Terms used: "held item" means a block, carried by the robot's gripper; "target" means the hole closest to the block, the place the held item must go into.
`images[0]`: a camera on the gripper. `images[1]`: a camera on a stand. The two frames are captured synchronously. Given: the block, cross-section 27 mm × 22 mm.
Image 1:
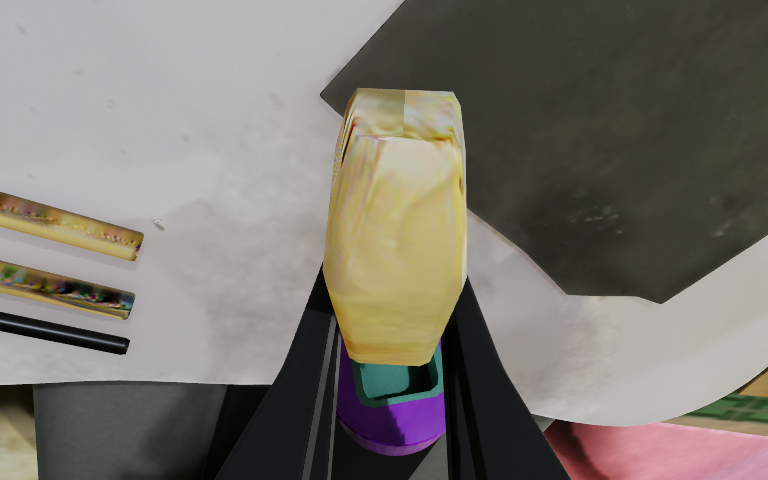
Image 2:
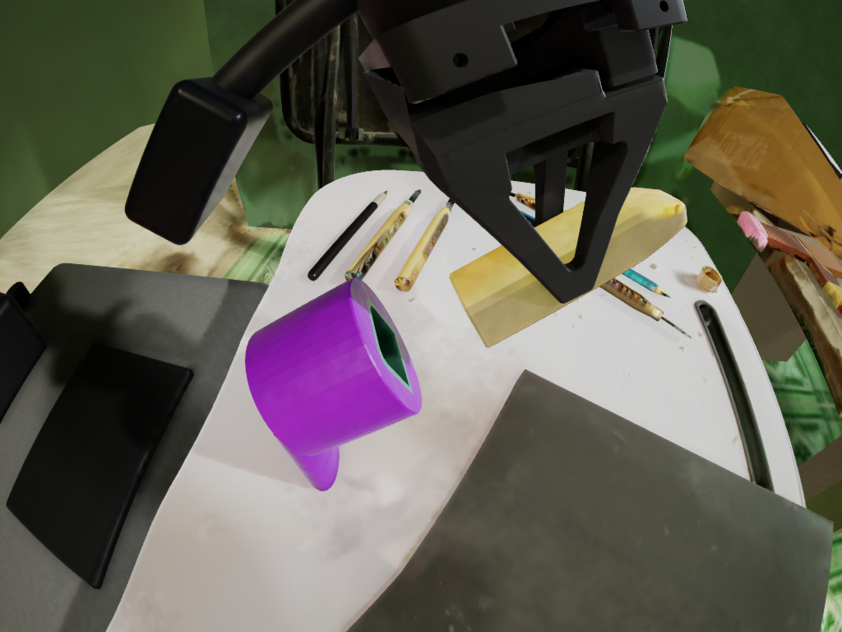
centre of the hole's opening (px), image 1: (397, 364)
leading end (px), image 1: (390, 330)
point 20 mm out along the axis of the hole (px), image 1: (399, 350)
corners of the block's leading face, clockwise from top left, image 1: (351, 295), (433, 299), (432, 367), (346, 362)
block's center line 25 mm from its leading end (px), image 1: (392, 308)
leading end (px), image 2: (465, 308)
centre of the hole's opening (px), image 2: (388, 344)
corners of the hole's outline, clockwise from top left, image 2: (368, 301), (394, 332), (409, 386), (382, 358)
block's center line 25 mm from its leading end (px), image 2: (522, 277)
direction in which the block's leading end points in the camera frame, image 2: [-0.87, 0.47, 0.15]
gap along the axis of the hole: 31.9 mm
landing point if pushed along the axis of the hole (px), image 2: (392, 344)
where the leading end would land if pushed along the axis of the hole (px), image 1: (389, 354)
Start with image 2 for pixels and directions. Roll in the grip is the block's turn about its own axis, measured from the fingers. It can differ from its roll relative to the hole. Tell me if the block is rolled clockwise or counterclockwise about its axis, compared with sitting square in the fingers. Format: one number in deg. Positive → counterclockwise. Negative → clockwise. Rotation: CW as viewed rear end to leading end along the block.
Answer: -2
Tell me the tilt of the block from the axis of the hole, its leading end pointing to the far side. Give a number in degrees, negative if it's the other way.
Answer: 2
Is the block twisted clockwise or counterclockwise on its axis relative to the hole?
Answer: clockwise
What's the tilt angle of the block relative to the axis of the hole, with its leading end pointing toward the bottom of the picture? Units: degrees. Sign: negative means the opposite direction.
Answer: 2
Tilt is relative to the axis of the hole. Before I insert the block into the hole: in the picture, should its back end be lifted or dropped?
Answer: Dropped
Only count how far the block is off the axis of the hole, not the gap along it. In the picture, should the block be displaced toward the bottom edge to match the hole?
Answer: No
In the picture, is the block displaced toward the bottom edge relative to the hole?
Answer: Yes
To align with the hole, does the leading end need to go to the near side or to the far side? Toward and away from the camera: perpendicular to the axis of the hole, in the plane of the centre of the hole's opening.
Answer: near side
